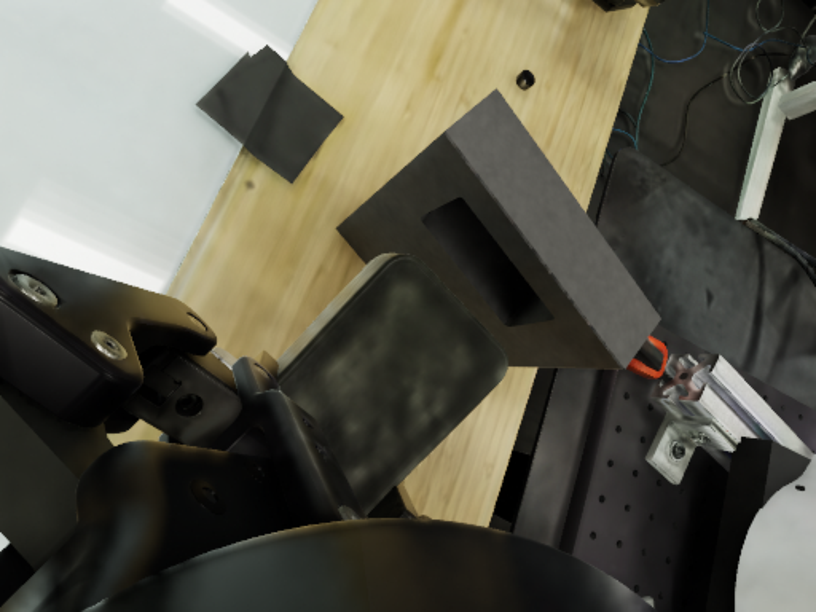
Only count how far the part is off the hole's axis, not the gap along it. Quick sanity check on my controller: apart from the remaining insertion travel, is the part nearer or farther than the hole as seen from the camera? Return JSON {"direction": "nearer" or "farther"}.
{"direction": "nearer"}
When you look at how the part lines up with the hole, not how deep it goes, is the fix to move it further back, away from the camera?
Yes
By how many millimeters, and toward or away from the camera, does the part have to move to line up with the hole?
10.4 mm away from the camera.
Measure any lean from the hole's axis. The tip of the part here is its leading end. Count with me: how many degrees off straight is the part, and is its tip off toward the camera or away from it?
15 degrees, toward the camera.
